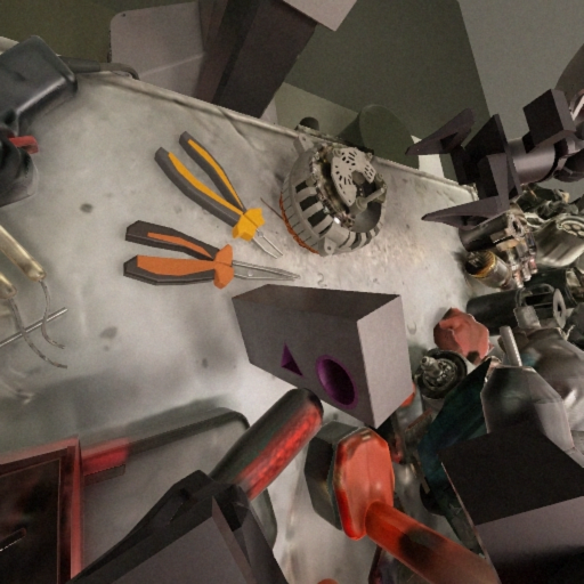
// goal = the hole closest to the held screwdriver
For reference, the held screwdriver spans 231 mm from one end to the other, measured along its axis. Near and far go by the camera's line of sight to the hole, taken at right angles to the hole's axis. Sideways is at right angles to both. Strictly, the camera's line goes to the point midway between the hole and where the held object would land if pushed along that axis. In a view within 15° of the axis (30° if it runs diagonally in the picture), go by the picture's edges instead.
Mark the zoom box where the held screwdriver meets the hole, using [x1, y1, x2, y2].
[210, 340, 390, 520]
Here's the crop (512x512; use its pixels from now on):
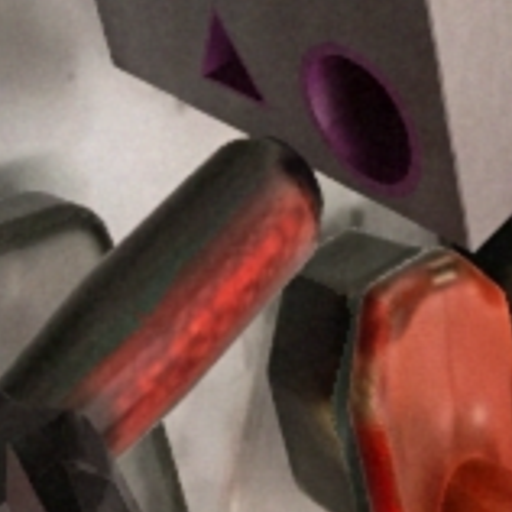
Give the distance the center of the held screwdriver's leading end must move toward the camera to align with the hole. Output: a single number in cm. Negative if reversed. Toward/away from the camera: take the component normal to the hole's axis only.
0.30
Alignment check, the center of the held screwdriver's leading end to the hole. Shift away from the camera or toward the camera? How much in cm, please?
toward, 0.30 cm
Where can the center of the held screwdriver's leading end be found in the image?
(288, 172)
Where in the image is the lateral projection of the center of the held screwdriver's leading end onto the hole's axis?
(292, 167)
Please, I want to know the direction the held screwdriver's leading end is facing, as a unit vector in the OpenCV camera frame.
[0.64, -0.43, 0.64]
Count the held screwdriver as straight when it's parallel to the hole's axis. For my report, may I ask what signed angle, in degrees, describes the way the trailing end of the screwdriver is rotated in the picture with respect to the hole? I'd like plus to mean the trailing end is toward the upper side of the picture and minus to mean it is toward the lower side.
-10°
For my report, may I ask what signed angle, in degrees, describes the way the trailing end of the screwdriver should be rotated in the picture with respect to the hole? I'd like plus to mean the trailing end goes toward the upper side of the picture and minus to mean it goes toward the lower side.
+10°
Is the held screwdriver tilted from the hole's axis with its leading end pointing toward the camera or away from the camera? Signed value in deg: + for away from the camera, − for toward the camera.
2
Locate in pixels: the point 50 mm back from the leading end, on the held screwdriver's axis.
(131, 350)
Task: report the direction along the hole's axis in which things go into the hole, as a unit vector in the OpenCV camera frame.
[0.76, -0.32, 0.57]
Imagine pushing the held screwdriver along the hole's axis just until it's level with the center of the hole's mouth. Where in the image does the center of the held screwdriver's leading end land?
(353, 125)
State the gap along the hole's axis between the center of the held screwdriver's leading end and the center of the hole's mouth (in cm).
2.17 cm
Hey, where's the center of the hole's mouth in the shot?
(357, 119)
